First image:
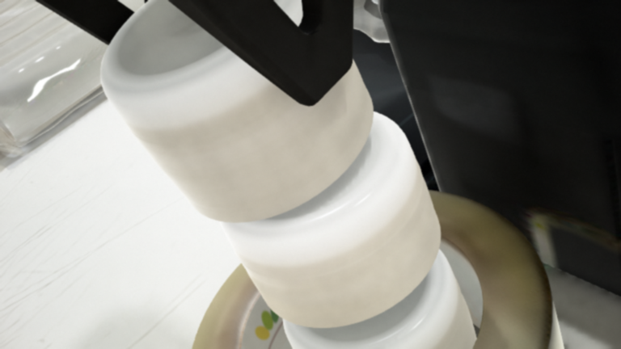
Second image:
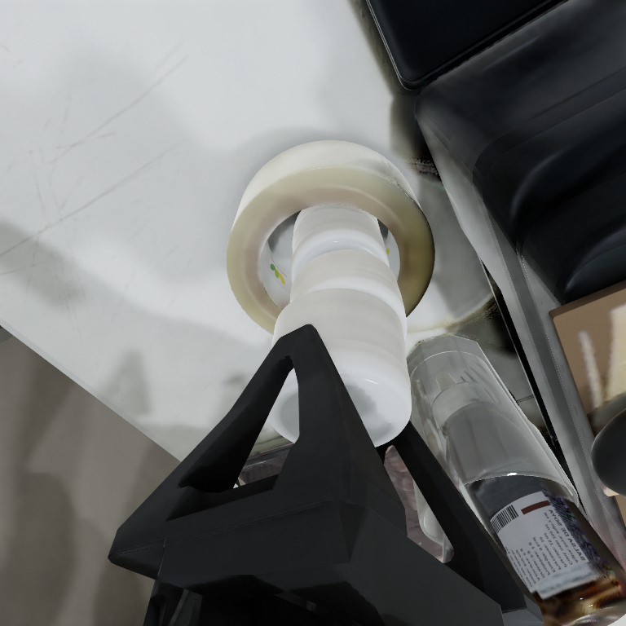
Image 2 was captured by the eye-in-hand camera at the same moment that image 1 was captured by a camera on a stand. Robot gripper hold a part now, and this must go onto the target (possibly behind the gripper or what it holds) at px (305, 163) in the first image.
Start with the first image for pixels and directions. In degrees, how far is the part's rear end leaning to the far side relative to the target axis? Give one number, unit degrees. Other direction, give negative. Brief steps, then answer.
If it were straight, the part would be seen about 60° from end-on
It's seen about 54° from end-on
Its rear end leans 60 - 54 = 6° to the near side, so its leading end points to the far side
So: -6
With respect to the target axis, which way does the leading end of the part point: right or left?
right
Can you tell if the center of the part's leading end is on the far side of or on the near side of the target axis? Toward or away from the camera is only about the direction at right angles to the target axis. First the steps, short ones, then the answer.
The first image: leading end at (274, 139), target at (305, 163)
The second image: leading end at (338, 337), target at (348, 338)
Let g be the gap along the axis, d the offset away from the first image's camera, and s the offset to the right in the first image
s ≈ -4.4 mm
In the first image it looks 8.9 mm out along the axis: 0.84 g + 0.54 d + 0.01 s = 8.9
In the second image it looks -1.2 mm out along the axis: 0.65 g - 0.76 d + 0.01 s = -1.2
Solving: g = 6.2 mm, d = 6.9 mm
So: far side
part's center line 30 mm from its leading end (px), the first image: (217, 48)
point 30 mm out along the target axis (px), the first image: (257, 63)
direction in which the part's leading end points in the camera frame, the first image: [0.39, 0.66, 0.64]
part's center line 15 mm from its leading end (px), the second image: (337, 364)
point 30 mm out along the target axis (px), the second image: (354, 389)
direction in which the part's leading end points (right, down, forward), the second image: [0.06, -0.69, 0.72]
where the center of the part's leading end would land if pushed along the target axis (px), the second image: (337, 327)
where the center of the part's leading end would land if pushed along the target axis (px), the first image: (283, 158)
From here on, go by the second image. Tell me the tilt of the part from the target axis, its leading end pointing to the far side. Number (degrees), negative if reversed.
-6
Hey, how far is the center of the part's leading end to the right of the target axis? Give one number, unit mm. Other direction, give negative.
-4.4
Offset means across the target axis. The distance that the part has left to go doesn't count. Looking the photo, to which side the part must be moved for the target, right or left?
Right
